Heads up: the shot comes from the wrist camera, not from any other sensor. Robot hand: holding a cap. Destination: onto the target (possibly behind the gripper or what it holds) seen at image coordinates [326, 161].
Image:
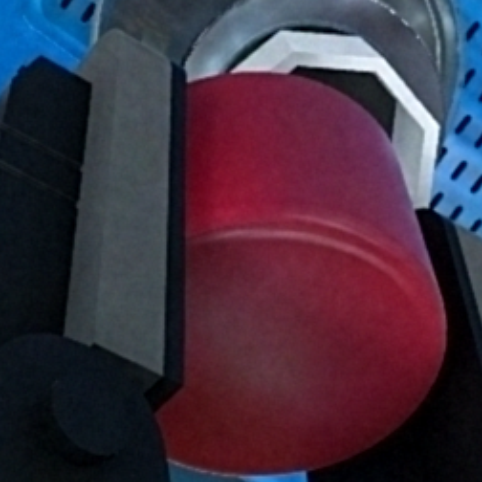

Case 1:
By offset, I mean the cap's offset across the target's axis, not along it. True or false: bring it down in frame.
False
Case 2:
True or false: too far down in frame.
True
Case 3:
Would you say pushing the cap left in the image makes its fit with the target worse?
Yes
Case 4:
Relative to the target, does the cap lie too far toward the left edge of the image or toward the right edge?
It lies too far toward the left edge.
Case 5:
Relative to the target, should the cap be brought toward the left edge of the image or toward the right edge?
It should be brought toward the right edge.
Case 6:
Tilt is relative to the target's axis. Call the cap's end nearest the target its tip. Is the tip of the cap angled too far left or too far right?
Too far left
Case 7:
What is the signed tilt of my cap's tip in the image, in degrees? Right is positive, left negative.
-2.3°
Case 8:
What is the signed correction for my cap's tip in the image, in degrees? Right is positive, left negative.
2.3°
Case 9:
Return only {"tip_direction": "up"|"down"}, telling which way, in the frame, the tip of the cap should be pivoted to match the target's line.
{"tip_direction": "down"}
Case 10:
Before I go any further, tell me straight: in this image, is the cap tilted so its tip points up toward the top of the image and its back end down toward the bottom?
Yes
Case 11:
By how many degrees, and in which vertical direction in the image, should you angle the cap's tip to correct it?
22.4° down
